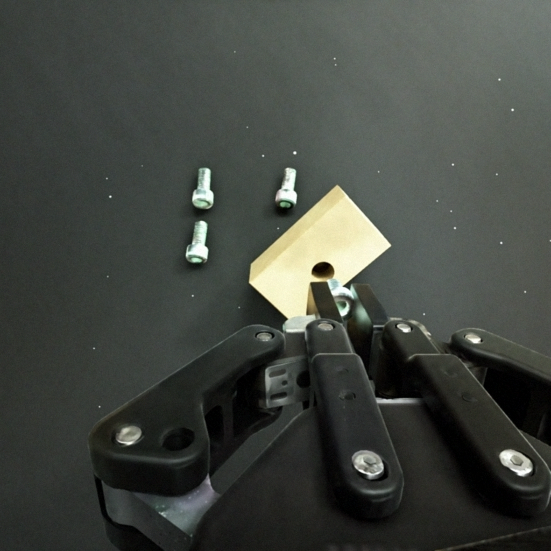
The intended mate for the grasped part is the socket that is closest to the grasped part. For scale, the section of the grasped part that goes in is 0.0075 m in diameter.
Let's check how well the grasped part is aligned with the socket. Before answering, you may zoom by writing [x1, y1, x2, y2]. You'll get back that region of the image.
[270, 220, 380, 330]
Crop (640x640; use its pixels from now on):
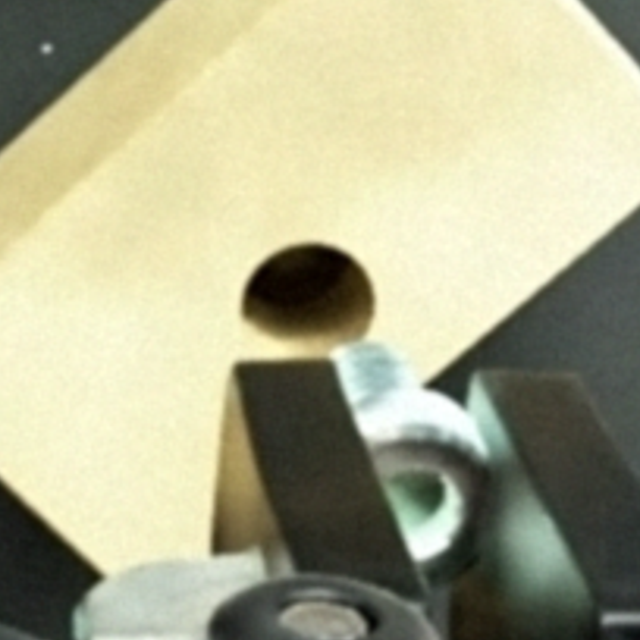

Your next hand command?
Swing the grasped part's tail end 4° to the far side, pivoting on its leading end. Move the grasped part 2.2 mm left. Then guide it straight in.
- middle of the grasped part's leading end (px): (365, 387)
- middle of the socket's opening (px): (308, 306)
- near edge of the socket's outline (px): (287, 245)
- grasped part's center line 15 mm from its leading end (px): (393, 462)
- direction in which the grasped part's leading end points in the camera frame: [0.00, -0.32, 0.95]
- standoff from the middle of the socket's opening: 18.0 mm
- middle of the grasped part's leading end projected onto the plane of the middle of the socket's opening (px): (334, 298)
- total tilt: 4°
